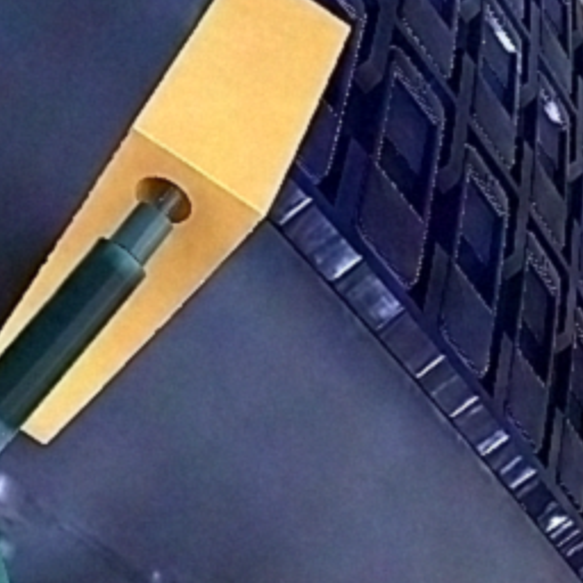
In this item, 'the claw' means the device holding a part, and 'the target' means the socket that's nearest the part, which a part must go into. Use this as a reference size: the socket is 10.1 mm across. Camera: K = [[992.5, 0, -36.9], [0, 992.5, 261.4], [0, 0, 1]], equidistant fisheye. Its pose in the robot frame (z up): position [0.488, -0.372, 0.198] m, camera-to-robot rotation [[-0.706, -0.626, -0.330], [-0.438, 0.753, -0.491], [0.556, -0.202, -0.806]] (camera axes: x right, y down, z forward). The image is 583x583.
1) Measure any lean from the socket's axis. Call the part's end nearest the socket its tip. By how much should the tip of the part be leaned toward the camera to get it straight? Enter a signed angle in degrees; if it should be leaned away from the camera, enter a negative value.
-21.0°
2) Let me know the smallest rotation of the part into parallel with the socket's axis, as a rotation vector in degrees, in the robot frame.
[22, -2, -3]
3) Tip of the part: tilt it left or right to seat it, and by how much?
Left by 8.5°
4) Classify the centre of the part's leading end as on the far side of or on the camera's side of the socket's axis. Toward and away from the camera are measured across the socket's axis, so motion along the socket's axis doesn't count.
Camera's side
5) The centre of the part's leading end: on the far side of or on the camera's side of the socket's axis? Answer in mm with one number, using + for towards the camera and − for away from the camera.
9.7
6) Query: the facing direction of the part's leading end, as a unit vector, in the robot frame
[-0.05, -0.92, 0.38]
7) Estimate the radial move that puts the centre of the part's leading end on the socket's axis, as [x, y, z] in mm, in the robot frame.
[-3.7, 0.4, -9.1]
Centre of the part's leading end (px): (177, 189)
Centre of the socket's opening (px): (163, 200)
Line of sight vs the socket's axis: 49.3 degrees
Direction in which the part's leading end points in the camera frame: [0.65, -0.74, 0.16]
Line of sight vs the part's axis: 69.5 degrees
